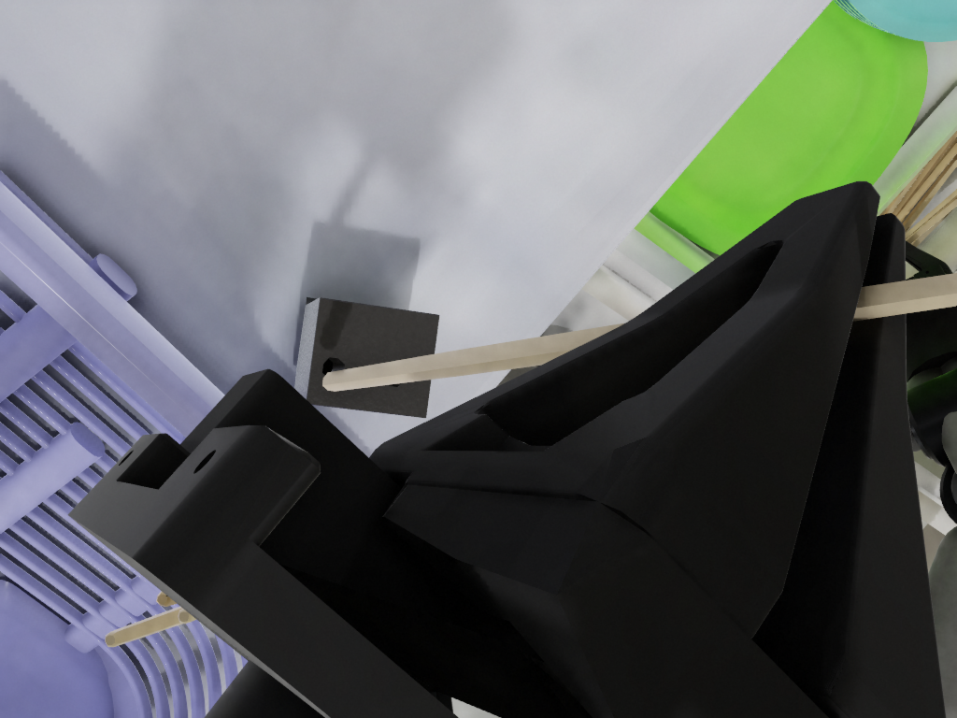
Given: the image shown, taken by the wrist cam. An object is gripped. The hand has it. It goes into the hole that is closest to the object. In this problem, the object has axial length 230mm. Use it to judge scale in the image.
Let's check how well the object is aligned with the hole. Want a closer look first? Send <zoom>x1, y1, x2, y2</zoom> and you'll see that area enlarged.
<zoom>270, 320, 370, 420</zoom>
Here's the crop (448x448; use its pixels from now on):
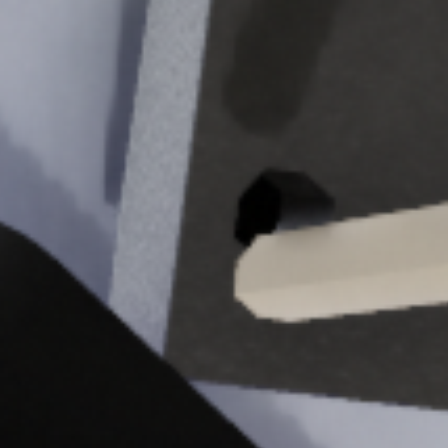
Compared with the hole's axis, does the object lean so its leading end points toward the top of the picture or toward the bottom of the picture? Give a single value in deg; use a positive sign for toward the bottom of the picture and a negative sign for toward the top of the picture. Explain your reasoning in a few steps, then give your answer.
Leading end at [269, 279]
20 mm back along its center line: [369, 264]
If it were straight, that would be at [301, 289]
The difference has a component of 23.9 px toward the top of the picture
At about 15.06 px/mm, that's 23.9 / 15.06 = 1.6 mm
Its back end leans asin(1.6 / 20) = 5° that way, so its leading end points toward the bottom of the picture
Answer: 5
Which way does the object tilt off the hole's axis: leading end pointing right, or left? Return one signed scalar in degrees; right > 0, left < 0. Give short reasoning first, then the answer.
Leading end at [269, 279]
20 mm back along its center line: [369, 264]
If it were straight, that would be at [301, 289]
The difference has a component of 69.8 px right
At about 15.11 px/mm, that's 69.8 / 15.11 = 4.6 mm
Its back end leans asin(4.6 / 20) = 13° that way, so its leading end points left
Answer: -13
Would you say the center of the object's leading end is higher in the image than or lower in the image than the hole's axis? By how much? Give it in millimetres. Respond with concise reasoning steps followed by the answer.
Leading end at [269, 279], hole at [284, 218]
Gap along the axis ≈ 20.2 mm
Pushed straight in, it lands at [242, 270]
Its miss has a component of 52.2 px toward the bottom of the picture
Scale that way ≈ 13.3 px/mm
Offset = 52.2 / 13.3 = 3.9 mm
Answer: 3.9 mm lower
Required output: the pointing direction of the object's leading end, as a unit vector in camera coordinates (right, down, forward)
[-0.47, 0.07, 0.88]
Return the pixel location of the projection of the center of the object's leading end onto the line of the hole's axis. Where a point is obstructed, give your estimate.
[314, 223]
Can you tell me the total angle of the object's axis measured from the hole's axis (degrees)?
14
